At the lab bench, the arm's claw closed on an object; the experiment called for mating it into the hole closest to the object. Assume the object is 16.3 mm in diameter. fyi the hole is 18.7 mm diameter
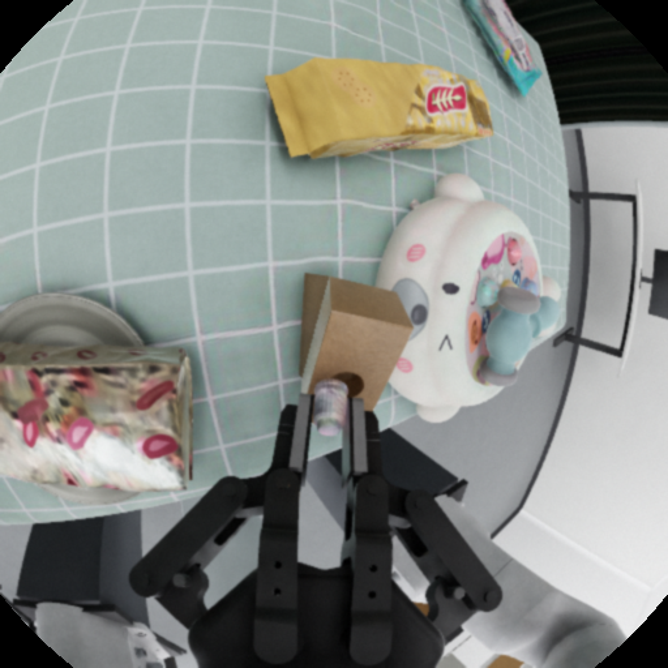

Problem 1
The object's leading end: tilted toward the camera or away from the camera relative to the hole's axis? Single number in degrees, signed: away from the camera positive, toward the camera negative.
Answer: -4

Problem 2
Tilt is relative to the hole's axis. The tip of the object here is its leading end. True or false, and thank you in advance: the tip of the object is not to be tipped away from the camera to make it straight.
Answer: False

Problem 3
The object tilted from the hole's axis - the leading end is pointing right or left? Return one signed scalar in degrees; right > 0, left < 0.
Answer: 4

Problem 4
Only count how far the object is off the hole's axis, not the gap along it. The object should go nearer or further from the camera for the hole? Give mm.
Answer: Further, 1.6 mm.

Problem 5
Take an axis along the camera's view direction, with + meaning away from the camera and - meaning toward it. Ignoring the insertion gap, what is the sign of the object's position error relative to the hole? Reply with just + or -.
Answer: -
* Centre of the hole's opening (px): x=345, y=386
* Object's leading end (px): x=331, y=389
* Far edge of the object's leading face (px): x=332, y=399
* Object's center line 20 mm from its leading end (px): x=329, y=422
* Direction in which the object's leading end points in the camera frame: [0.04, -0.62, 0.78]
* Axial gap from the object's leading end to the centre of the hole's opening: 0.31 cm
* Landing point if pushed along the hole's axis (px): x=331, y=384
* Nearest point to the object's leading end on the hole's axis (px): x=345, y=390
